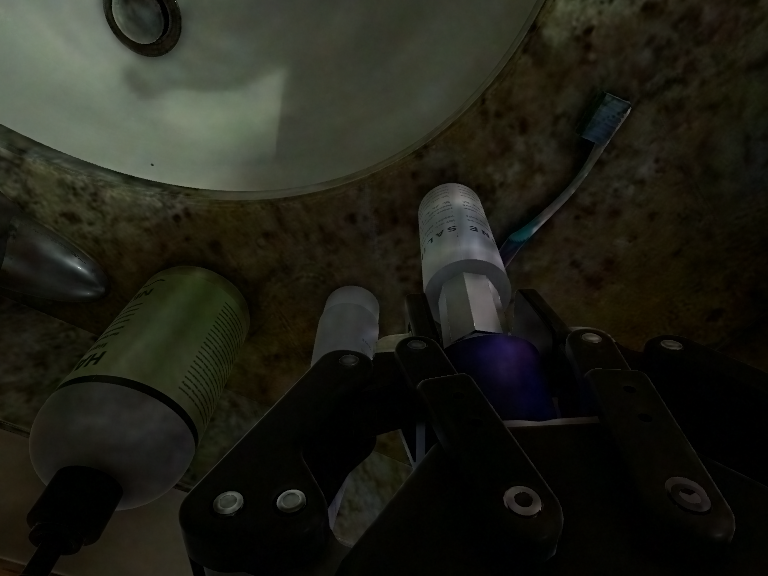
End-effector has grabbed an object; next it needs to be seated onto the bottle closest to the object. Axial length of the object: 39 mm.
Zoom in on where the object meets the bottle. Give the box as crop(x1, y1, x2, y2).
crop(410, 260, 600, 450)
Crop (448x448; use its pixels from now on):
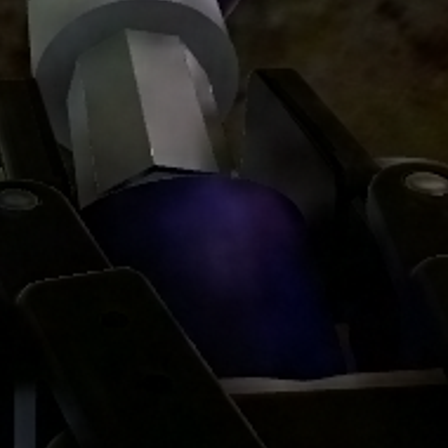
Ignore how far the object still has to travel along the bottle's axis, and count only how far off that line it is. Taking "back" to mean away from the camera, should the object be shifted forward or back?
back
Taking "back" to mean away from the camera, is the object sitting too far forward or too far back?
too far forward
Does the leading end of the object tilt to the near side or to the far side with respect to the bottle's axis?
Near side
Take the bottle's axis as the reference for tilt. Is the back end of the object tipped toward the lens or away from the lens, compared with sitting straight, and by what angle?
Away from the lens, 15°
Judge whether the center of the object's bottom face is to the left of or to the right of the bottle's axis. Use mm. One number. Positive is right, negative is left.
0
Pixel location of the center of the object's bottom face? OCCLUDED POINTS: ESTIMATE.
(174, 248)
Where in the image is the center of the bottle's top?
(166, 228)
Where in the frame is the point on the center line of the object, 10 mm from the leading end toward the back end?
(187, 314)
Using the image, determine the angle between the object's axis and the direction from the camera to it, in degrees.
59°
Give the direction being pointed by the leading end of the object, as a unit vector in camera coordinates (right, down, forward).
[-0.03, -0.74, 0.67]
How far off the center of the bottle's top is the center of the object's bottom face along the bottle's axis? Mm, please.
7 mm
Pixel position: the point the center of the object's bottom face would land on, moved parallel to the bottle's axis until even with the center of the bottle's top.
(167, 216)
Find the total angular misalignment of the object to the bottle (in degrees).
15°
